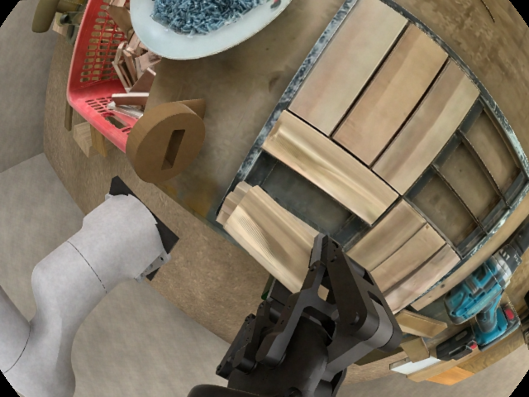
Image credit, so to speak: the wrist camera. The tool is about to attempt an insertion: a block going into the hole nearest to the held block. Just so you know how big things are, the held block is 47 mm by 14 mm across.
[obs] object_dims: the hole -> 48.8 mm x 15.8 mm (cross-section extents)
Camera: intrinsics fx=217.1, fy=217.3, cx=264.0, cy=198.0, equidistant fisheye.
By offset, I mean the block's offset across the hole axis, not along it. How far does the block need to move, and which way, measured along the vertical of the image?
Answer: 8 mm toward the bottom
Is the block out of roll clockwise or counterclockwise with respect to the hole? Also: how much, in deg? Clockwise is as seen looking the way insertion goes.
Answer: 4° clockwise
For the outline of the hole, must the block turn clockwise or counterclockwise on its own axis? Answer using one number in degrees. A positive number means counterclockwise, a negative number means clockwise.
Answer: 4
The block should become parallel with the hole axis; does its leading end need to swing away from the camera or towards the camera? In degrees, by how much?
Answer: 4° away
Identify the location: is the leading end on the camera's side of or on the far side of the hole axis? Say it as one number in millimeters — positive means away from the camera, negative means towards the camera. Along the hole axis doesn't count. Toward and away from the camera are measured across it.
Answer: -4
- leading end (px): (239, 206)
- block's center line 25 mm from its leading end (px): (261, 227)
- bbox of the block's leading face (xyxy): [221, 184, 257, 227]
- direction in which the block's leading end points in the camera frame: [-0.72, -0.67, 0.15]
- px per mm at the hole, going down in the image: 1.0
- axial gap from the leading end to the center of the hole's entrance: 93 mm
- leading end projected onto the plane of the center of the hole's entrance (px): (176, 143)
